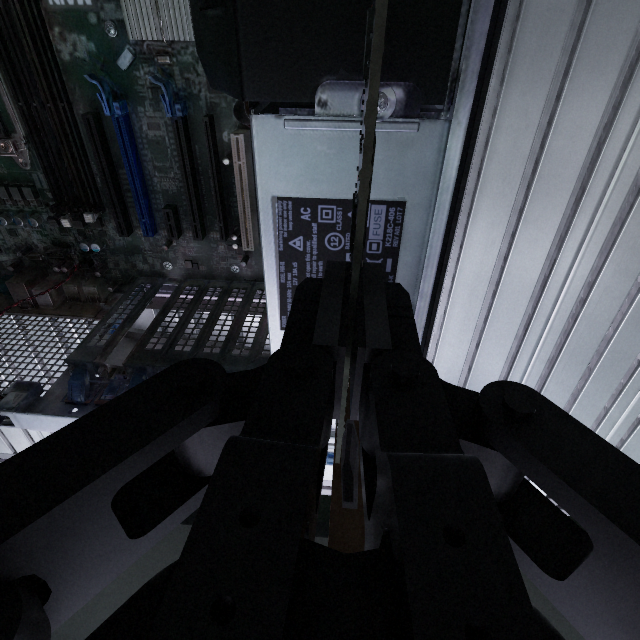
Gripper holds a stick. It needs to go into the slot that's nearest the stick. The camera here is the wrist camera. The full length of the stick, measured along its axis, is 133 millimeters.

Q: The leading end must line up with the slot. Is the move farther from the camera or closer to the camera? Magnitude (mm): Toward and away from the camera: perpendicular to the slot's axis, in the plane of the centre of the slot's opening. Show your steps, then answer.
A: Leading end at [339, 426], slot at [350, 459]
Gap along the axis ≈ 6.0 mm
Pushed straight in, it lands at [338, 435]
Its miss has a component of 22.0 px farther from the camera
Scale that way ≈ 2.22 px/mm
Offset = 22.0 / 2.22 = 9.9 mm
=> 9.9 mm closer

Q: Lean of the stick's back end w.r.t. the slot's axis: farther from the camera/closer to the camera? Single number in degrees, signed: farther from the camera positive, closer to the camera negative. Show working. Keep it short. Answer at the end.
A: If it were straight, the stick would be seen about 39° from end-on
It's seen about 33° from end-on
Its back end leans 39 - 33 = 6° closer to the camera, so its leading end points farther from the camera
=> -6

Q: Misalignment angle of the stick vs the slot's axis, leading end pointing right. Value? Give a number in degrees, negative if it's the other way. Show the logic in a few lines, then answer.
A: Leading end at [339, 426]
50 mm back along its center line: [347, 331]
If it were straight, that would be at [345, 321]
The difference has a component of 3.1 px right
At about 3.3 px/mm, that's 3.1 / 3.3 = 0.9 mm
Its back end leans asin(0.9 / 50) = 1° that way, so its leading end points left
=> -1

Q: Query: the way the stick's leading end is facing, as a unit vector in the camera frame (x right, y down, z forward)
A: [-0.02, 0.74, 0.67]
